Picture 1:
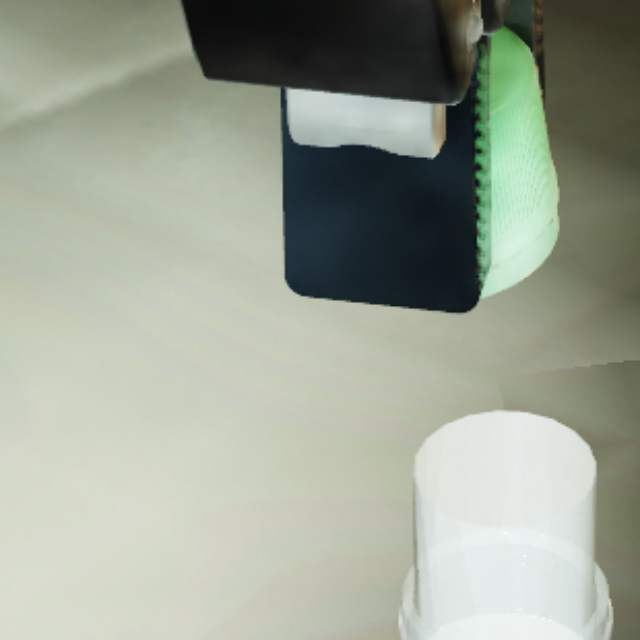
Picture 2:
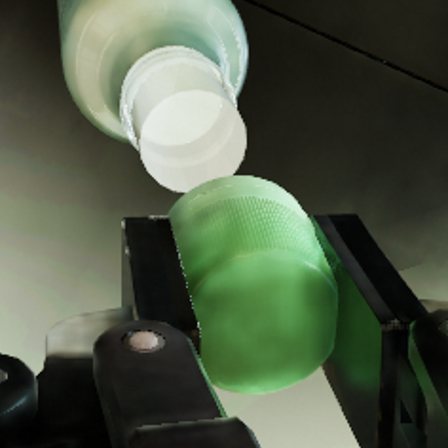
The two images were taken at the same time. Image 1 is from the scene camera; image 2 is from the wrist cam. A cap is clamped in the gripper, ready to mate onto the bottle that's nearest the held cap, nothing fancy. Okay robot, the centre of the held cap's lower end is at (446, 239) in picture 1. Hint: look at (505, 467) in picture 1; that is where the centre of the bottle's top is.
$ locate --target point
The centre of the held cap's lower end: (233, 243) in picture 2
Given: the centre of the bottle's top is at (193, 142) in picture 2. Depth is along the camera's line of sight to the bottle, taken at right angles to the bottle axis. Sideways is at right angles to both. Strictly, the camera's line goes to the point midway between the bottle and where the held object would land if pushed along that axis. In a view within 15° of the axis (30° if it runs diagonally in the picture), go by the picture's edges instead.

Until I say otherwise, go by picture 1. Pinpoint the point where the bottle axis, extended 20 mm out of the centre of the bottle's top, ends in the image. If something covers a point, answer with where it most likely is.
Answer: (505, 329)

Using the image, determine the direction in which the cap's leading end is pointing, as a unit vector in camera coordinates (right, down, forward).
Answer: [0.12, 0.81, 0.57]

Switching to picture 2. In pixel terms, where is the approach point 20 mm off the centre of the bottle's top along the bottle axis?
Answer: (208, 179)

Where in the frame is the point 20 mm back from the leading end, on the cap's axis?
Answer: (256, 315)

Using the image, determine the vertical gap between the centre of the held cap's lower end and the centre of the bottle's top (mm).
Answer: 33 mm

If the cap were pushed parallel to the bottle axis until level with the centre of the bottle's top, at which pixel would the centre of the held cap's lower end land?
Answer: (203, 172)

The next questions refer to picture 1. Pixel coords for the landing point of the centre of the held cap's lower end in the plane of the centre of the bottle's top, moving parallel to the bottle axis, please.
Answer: (448, 472)

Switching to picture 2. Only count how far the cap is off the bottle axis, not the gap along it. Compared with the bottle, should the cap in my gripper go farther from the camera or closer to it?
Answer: It should go closer to the camera.

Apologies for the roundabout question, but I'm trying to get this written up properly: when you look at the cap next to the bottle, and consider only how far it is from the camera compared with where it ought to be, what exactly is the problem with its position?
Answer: It's too far from the camera

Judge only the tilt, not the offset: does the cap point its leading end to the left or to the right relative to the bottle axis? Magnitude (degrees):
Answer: right, 3°

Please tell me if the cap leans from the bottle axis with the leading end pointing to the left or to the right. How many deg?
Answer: right, 3°

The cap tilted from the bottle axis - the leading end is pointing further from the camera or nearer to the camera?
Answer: nearer

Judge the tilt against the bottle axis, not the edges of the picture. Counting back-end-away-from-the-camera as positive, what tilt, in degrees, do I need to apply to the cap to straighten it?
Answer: -7 degrees
